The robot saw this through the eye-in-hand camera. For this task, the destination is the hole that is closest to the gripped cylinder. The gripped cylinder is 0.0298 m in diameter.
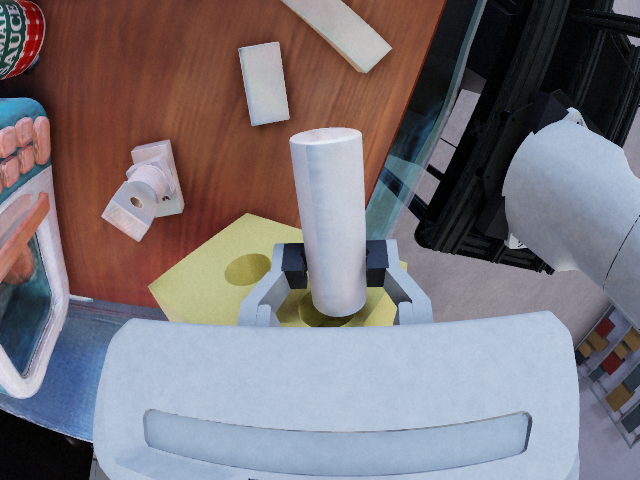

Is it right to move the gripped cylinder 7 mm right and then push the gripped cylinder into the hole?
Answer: No. That move goes the wrong way. Tilt the gripped cylinder's rear end 2° left and 4° closer to the camera, pivoting on its leading end. Shift the gripped cylinder 7 mm left. Then push it straight in.

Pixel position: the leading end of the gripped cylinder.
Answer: (339, 297)

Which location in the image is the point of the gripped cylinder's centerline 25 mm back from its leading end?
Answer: (336, 261)

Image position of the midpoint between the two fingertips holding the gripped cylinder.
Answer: (335, 246)

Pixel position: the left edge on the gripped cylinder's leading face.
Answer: (312, 301)

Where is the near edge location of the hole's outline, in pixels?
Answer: (330, 329)

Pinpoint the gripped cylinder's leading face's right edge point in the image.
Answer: (366, 294)

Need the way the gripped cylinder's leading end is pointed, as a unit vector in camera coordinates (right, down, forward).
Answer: [0.10, 0.85, 0.52]

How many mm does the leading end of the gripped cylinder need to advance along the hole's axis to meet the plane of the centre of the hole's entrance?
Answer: 6 mm

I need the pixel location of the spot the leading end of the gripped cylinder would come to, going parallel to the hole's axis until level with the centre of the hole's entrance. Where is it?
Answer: (340, 305)

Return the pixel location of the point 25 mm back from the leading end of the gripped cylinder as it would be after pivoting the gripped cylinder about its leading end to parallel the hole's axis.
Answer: (335, 263)
